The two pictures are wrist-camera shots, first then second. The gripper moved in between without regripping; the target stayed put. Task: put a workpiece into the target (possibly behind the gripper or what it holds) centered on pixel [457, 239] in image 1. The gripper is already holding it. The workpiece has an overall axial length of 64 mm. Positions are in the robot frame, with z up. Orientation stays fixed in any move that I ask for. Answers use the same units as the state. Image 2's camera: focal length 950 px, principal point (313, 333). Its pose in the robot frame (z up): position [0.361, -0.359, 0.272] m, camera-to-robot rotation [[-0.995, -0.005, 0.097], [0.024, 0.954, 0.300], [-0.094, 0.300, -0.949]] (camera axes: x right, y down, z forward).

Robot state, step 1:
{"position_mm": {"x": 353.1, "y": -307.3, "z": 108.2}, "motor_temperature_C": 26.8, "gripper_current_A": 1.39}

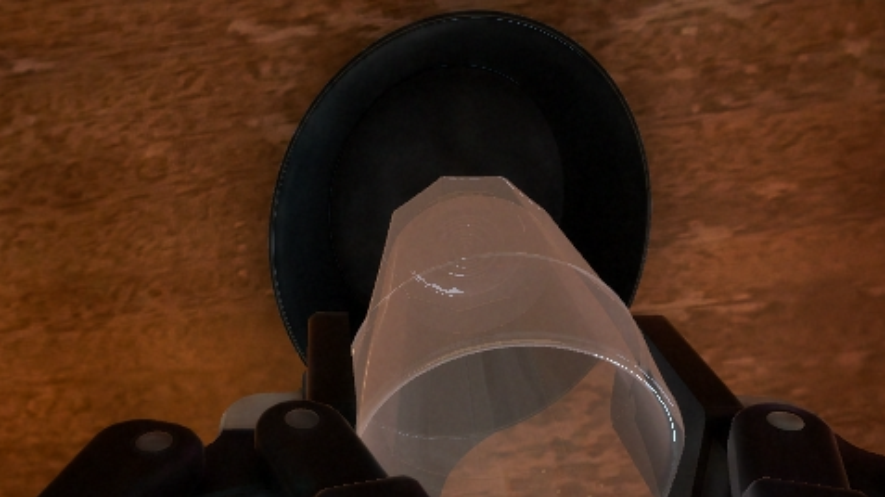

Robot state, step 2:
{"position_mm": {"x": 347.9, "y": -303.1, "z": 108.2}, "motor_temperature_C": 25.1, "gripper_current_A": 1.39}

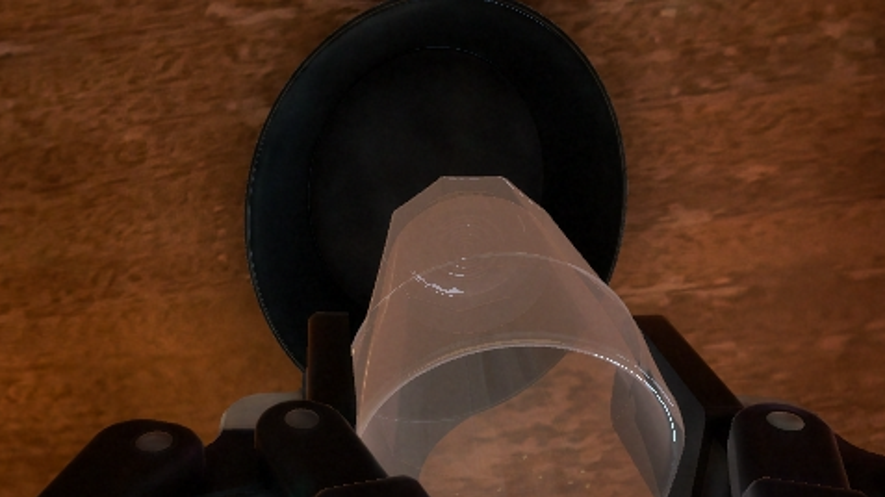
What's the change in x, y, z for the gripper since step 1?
{"x": -5.2, "y": 4.2, "z": 0.0}
